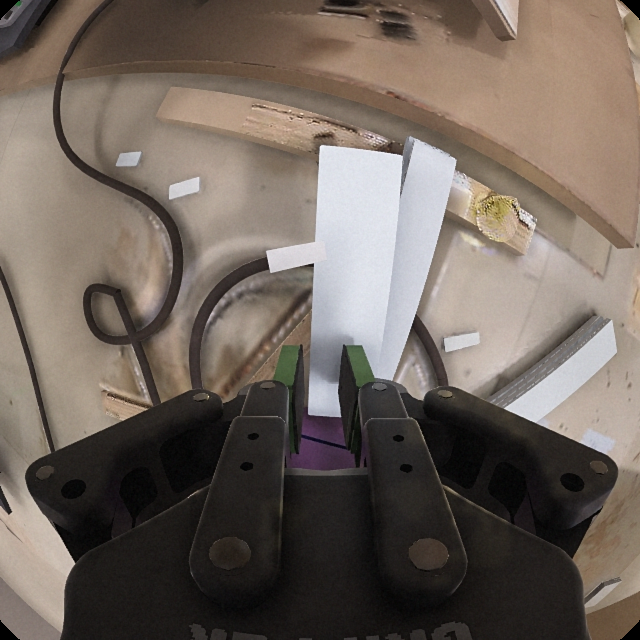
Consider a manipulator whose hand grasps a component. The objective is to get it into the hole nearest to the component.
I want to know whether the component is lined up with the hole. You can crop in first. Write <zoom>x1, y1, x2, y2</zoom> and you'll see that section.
<zoom>180, 170, 520, 510</zoom>
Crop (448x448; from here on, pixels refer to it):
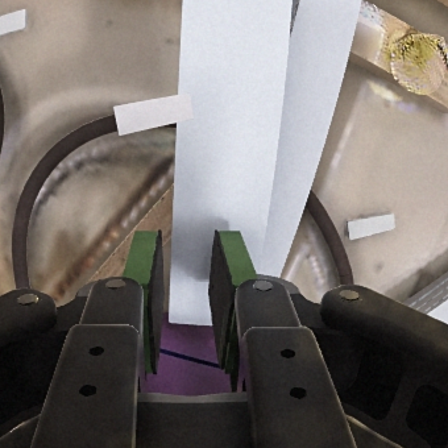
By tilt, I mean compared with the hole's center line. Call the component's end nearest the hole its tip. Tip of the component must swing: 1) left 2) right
1
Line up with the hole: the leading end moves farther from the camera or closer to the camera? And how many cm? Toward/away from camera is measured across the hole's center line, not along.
Closer, 1.42 cm
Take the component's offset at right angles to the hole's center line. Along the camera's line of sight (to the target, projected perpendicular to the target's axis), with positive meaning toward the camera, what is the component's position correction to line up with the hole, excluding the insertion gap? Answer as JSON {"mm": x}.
{"mm": 14.2}
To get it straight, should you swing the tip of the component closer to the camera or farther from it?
closer
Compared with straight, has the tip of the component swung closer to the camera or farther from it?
farther
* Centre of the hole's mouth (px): (199, 361)
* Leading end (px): (208, 325)
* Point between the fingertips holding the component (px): (187, 263)
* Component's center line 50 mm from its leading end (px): (219, 200)
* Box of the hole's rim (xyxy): [156, 347, 241, 373]
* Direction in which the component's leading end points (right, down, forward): [-0.05, 0.95, 0.31]
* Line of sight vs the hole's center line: 56°
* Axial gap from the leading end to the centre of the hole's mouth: 0.76 cm
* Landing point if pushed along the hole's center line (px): (202, 340)
